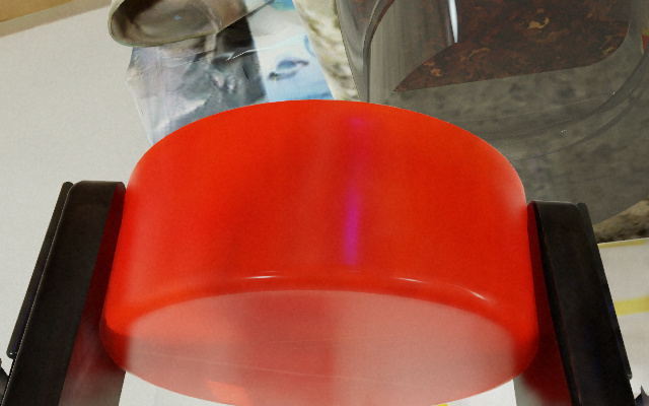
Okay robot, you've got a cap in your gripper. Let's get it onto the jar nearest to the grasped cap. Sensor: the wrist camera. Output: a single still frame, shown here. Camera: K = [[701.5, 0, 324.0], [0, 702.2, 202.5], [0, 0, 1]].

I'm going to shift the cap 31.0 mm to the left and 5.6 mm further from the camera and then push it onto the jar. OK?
Not yet. That move goes the wrong way. Tilt the cap's rear end 9° nearer to the camera, pivoting on its leading end. Shift the cap 31.0 mm to the right and 5.6 mm further from the camera. Then slide it straight on.
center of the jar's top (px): (529, 150)
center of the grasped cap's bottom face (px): (324, 216)
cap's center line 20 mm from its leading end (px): (320, 351)
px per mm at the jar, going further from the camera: 4.3
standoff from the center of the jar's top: 13.6 mm
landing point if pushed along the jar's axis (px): (326, 146)
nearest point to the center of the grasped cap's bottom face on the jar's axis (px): (544, 220)
